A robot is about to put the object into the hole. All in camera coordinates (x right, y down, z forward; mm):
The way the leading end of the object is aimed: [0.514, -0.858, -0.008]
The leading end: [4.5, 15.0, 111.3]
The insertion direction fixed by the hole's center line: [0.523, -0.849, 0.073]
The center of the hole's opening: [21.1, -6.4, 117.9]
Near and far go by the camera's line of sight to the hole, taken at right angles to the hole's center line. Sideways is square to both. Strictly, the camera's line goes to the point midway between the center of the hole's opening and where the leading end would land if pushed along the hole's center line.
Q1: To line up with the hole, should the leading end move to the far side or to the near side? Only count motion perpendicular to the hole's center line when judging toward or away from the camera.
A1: Far side
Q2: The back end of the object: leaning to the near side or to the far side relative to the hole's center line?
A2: Far side
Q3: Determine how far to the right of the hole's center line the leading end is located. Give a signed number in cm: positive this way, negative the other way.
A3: -0.24
